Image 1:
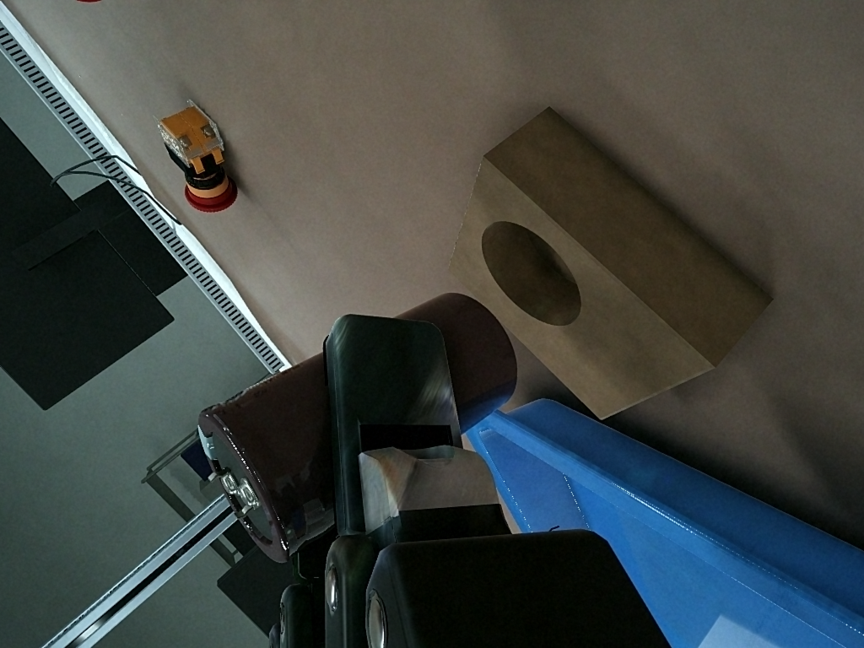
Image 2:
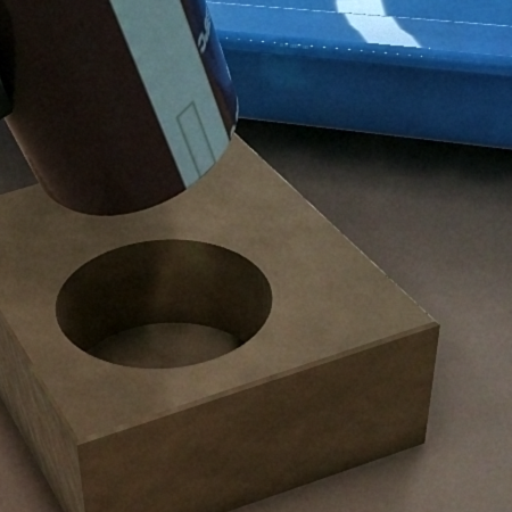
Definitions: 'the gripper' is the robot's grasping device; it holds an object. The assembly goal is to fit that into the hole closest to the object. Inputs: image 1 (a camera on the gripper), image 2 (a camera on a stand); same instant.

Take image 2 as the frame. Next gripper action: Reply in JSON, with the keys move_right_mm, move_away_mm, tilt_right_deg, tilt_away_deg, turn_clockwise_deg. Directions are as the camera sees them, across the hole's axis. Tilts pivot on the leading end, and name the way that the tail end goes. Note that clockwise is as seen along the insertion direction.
{"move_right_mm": 2.5, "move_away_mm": -3.5, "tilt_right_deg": 15, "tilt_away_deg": 14, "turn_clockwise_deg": 0}
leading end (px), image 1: [470, 349]
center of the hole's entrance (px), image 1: [528, 275]
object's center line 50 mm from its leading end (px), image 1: [288, 458]
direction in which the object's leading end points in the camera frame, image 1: [0.72, -0.38, 0.58]
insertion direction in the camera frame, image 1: [0.72, -0.62, 0.32]
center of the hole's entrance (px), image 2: [162, 300]
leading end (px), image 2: [135, 137]
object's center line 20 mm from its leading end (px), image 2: [89, 30]
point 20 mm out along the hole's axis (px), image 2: [156, 187]
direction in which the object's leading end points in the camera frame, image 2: [0.38, 0.52, 0.76]
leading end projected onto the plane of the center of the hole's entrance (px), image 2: [145, 287]
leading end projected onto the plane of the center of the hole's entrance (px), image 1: [541, 285]
